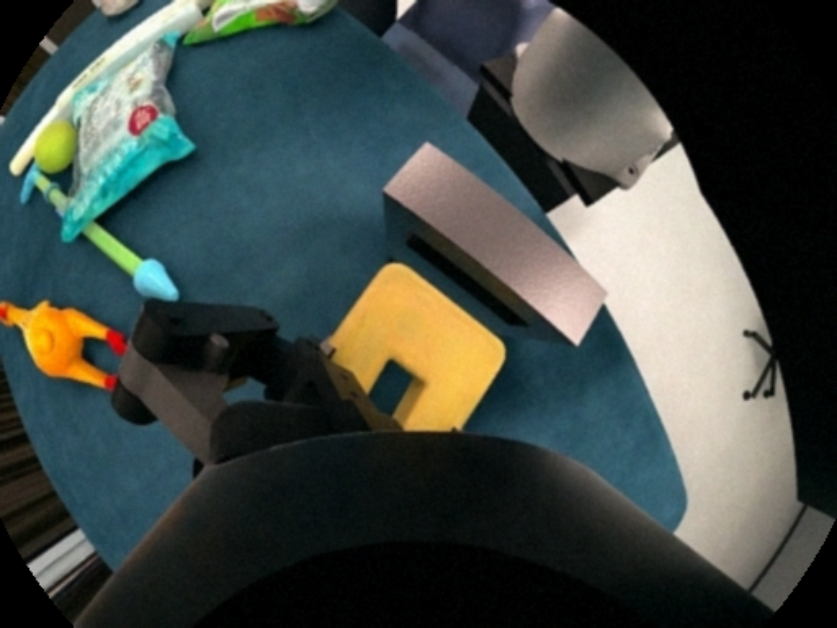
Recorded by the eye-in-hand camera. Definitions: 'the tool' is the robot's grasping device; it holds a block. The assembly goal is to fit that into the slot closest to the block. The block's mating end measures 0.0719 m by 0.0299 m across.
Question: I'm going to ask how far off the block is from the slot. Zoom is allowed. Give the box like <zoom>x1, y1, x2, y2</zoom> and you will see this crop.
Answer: <zoom>340, 170, 610, 440</zoom>
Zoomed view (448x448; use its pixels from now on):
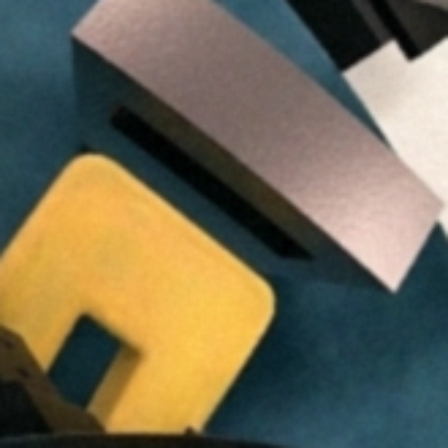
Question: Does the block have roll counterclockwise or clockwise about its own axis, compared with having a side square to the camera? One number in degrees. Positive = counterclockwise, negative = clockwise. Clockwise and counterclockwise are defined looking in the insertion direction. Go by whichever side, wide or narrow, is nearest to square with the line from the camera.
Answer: -11
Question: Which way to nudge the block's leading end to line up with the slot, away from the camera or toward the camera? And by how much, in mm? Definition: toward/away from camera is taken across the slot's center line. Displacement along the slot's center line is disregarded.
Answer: Unclear from this view: somewhere between 11.0 mm toward and 4.0 mm away. A closer look or another angle would help.
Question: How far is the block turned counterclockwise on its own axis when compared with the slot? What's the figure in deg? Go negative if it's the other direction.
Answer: -4
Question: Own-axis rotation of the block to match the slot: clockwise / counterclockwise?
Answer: counterclockwise
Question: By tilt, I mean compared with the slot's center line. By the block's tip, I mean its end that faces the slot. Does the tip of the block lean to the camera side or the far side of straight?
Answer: It leans to the far side, by 6°.
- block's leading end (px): (177, 225)
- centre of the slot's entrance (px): (207, 186)
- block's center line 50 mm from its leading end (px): (77, 364)
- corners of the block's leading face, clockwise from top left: (100, 148), (277, 288), (237, 285), (86, 168)
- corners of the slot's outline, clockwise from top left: (113, 98), (319, 260), (280, 258), (108, 123)
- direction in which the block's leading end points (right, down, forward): [0.58, -0.80, 0.16]
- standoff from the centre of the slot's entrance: 14.9 mm
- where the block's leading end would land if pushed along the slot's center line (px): (207, 185)
